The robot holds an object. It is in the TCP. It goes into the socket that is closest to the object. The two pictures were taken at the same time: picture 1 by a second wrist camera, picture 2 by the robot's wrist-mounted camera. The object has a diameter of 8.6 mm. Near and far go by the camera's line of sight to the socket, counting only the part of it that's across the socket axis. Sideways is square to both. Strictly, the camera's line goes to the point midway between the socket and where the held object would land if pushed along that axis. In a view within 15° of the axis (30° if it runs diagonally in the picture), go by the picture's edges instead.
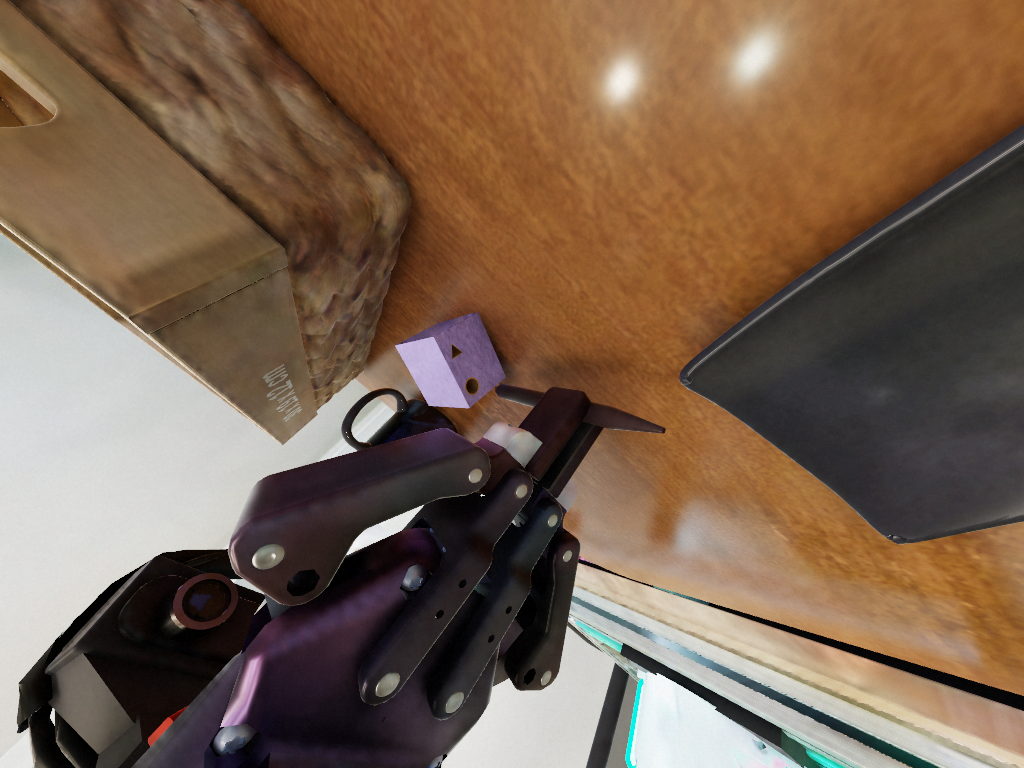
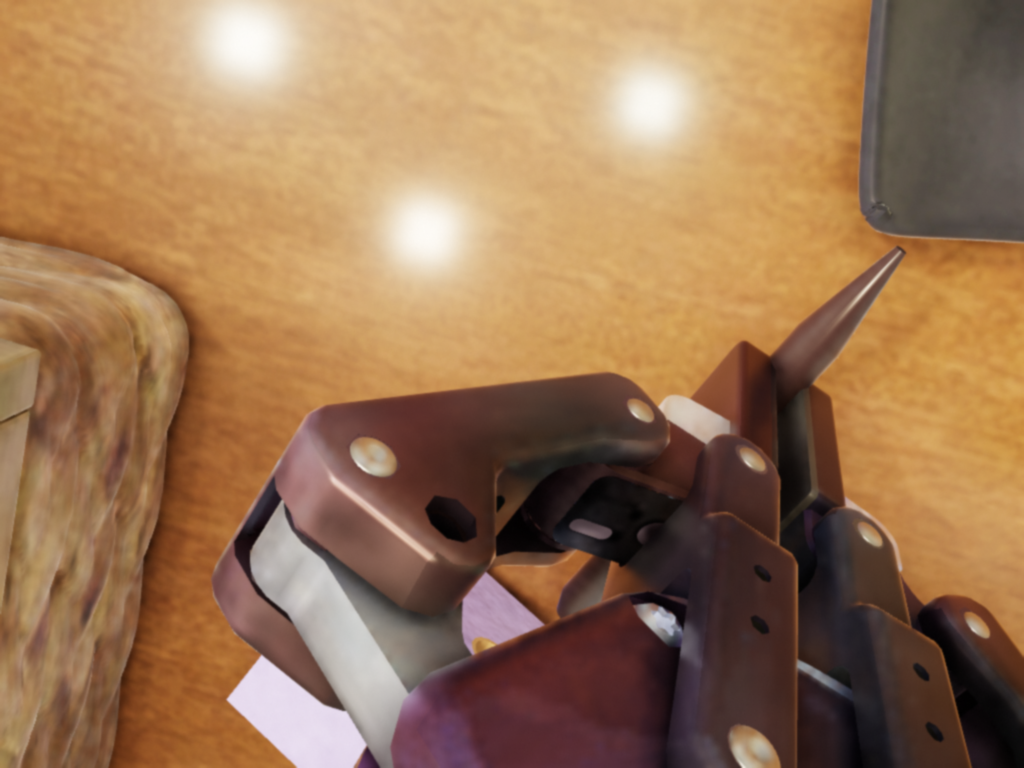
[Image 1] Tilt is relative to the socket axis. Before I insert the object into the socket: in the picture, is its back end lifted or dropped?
Dropped

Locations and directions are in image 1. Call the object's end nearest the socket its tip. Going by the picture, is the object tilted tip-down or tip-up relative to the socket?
tip-up

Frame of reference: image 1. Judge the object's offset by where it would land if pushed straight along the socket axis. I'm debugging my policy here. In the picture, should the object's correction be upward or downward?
Upward

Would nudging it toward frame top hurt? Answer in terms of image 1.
No

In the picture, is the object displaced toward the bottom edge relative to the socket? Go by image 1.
Yes

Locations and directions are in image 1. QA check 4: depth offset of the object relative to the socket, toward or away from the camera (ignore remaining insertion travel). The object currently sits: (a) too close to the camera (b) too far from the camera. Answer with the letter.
b

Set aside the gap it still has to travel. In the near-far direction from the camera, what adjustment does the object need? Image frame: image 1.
Move it nearer the camera.

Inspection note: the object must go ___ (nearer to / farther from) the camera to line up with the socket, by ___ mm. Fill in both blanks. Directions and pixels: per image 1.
Nearer to, 6.6 mm

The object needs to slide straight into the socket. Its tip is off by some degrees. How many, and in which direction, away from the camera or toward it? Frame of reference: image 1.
13 degrees, away from the camera.

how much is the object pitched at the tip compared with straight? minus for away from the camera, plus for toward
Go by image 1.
-13°

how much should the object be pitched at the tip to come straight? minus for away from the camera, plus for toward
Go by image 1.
+13°
